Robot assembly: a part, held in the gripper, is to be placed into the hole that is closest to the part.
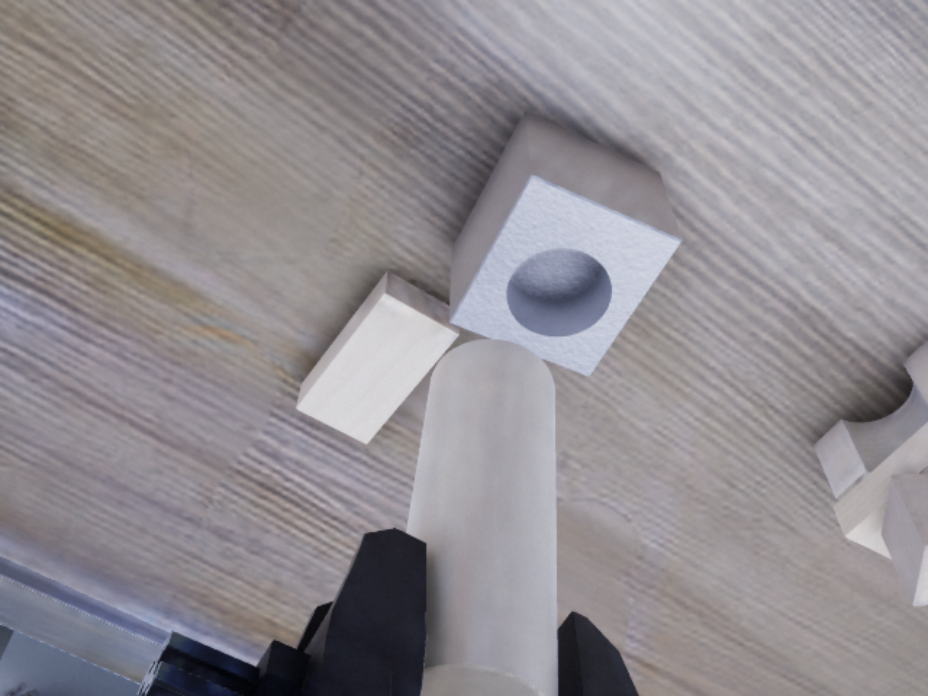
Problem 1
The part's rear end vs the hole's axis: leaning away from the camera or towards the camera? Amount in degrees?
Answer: Towards, 1.4°
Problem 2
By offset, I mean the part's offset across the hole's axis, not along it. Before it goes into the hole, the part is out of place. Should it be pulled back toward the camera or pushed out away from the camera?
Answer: Pushed out
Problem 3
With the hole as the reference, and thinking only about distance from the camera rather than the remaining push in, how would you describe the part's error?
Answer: Closer to the camera than the target
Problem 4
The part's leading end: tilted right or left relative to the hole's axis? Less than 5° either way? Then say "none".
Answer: none
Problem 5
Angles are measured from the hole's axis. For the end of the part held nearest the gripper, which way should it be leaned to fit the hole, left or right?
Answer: right
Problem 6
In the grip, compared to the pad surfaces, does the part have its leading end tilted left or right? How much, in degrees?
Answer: Left, 0.8°
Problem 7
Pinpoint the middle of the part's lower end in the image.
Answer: [492, 390]
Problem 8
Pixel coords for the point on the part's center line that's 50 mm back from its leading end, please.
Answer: [479, 543]
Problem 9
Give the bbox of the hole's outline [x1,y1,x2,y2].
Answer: [506, 248, 612, 336]
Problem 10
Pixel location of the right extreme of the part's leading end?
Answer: [554, 388]
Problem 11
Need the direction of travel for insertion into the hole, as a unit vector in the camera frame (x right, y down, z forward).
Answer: [0.01, -0.59, 0.81]
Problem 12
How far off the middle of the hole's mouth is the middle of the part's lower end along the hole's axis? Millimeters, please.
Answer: 57.6 mm
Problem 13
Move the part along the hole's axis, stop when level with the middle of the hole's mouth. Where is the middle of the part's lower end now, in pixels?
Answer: [489, 264]
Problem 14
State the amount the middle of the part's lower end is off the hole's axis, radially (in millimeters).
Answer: 22.6 mm
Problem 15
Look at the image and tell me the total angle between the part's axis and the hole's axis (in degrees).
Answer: 3.8°
